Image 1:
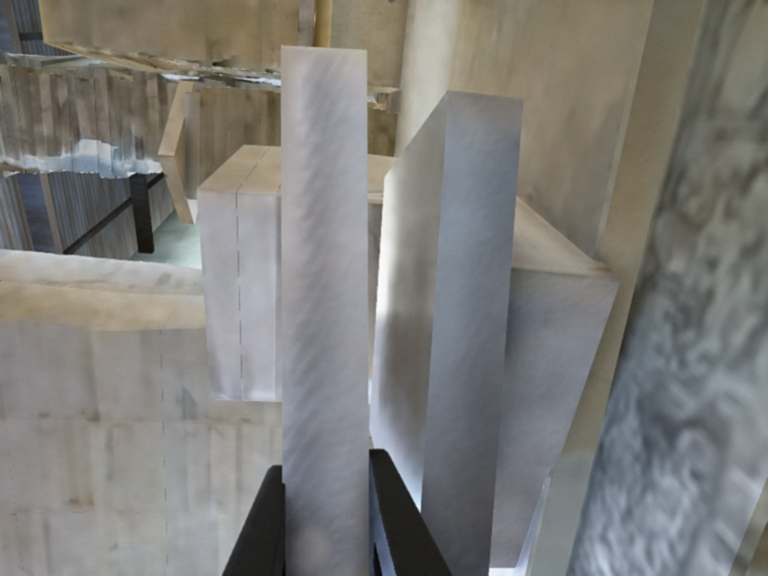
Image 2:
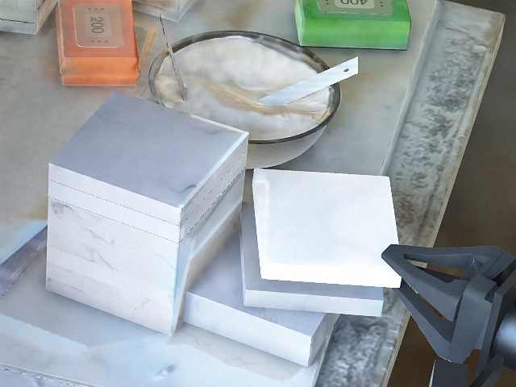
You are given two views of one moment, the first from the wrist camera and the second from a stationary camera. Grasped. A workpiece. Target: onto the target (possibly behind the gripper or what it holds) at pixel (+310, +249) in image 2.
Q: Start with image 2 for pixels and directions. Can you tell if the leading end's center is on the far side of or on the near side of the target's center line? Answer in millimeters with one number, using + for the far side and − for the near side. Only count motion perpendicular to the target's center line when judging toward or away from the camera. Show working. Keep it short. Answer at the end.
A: Image 2: leading end at [324, 234], target at [310, 249]
Image 1: leading end at [350, 313], target at [394, 317]
Let g be the gap along the axis, d the offset away from image 2's camera, and s the offset to the right in image 2
s ≈ 8.4 mm
In image 2 it looks 11.8 mm out along the axis: 0.78 g + 0.63 d = 11.8
In image 1 it looks -0.3 mm across the axis (down is positive): -0.98 d + 0.21 s = -0.3
Solving: g = 13.4 mm, d = 2.1 mm
Answer: +2.1

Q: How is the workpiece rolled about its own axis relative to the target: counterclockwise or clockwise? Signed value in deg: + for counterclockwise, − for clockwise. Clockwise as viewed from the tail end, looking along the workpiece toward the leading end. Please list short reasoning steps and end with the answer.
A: Across its leading end, its midline runs from [254, 231] to [393, 237]
Matched to the target, that would run from [254, 230] to [393, 239]
So it's rolled about 2° counterclockwise
Answer: +2

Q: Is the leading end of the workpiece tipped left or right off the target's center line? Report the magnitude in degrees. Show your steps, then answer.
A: Leading end at [324, 234]
10 mm back along its center line: [325, 224]
If it were straight, that would be at [325, 223]
The difference has a component of 0.3 px right
At about 1.42 px/mm, that's 0.3 / 1.42 = 0.2 mm
Its tail end leans asin(0.2 / 10) = 1° that way, so its leading end points left
Answer: Left, 1°

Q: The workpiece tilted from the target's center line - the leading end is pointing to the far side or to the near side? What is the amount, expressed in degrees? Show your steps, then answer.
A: If it were straight, the workpiece would be seen about 52° from end-on
It's seen about 48° from end-on
Its tail end leans 52 - 48 = 4° to the near side, so its leading end points to the far side
Answer: Far side, 4°

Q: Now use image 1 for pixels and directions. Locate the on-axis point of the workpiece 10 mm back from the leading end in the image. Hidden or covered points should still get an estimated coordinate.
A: [313, 313]

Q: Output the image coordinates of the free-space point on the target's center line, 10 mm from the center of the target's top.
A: [360, 315]

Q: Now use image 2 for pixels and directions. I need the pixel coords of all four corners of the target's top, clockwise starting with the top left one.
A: [239, 201], [374, 209], [384, 300], [241, 292]

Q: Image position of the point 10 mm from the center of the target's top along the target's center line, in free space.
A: [311, 238]

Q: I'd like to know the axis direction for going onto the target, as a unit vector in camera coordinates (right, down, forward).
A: [-0.09, 0.79, 0.61]

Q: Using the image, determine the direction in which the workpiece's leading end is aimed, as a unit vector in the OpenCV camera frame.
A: [-0.10, 0.75, 0.66]

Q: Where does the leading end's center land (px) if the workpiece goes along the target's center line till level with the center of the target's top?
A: [322, 249]

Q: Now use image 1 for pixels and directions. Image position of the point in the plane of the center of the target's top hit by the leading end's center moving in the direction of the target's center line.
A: [398, 316]

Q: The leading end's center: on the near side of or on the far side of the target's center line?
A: Near side

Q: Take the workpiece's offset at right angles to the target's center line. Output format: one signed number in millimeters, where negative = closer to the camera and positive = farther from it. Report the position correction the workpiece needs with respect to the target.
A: 8.7
